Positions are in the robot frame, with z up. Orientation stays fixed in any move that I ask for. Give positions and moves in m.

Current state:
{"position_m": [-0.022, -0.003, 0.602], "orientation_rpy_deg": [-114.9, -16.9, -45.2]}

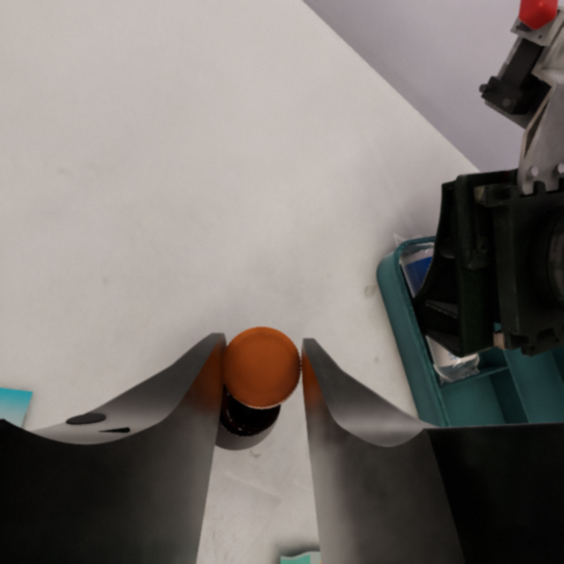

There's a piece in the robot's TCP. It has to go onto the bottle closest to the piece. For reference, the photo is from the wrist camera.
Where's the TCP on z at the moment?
0.602 m
